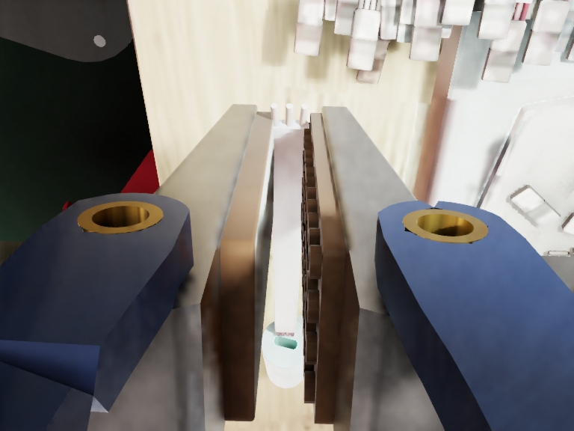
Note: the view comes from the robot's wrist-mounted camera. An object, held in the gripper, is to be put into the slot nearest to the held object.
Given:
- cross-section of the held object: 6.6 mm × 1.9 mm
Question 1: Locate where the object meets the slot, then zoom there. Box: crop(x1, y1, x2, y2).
crop(230, 300, 330, 400)
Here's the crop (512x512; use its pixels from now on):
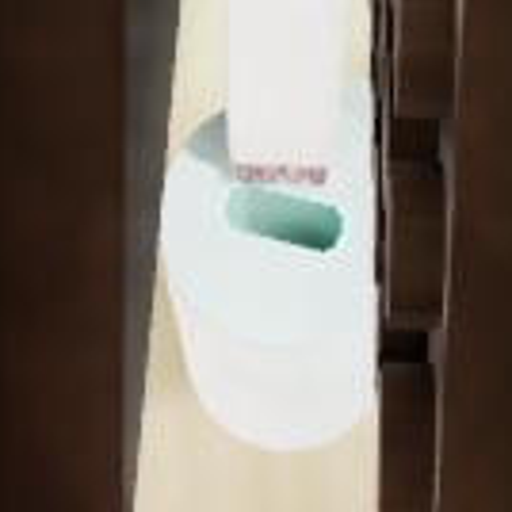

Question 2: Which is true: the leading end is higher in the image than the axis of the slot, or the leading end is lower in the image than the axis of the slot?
higher

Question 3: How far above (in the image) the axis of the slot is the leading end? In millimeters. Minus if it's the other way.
+2.1

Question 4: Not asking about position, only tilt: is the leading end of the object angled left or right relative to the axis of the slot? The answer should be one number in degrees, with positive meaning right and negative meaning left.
-1

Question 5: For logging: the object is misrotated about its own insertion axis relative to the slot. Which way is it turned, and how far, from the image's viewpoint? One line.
counterclockwise 13 degrees

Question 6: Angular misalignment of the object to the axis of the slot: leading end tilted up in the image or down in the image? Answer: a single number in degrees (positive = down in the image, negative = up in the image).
+7

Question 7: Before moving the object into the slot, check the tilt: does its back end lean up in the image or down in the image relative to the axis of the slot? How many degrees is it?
7° up
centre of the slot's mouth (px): (283, 217)
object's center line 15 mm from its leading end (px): (283, 93)
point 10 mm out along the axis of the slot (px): (282, 185)
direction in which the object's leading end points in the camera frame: [-0.01, 0.50, 0.87]

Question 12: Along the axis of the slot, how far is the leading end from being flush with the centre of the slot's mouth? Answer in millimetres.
Can't tell exactly from nearly end-on: about 0 to 8 mm. A look from the side would help.
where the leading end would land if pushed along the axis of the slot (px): (282, 184)
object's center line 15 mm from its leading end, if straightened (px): (280, 122)
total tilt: 7°
